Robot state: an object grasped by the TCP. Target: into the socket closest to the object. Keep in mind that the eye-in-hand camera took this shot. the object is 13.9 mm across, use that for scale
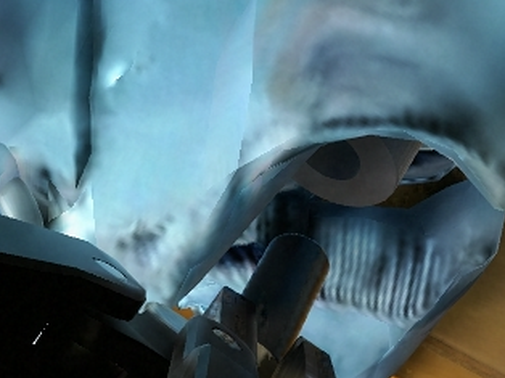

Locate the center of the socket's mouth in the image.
(328, 154)
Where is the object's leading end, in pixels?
(299, 257)
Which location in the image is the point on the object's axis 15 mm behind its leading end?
(275, 304)
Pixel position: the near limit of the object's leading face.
(312, 237)
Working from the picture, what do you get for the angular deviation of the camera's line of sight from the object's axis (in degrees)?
44.7
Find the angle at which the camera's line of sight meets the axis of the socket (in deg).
53.8
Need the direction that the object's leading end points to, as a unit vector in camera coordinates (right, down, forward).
[0.37, -0.64, 0.67]
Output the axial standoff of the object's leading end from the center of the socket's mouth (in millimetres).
28
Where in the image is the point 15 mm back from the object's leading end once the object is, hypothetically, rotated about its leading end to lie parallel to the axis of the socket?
(265, 311)
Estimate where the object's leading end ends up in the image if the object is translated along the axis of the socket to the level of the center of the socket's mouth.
(357, 164)
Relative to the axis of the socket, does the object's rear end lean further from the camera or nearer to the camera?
nearer
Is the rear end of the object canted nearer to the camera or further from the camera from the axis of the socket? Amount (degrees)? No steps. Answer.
15.0 deg nearer
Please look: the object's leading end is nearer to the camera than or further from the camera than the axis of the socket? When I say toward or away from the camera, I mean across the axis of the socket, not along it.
nearer
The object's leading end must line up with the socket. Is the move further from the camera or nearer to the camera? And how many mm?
3 mm further
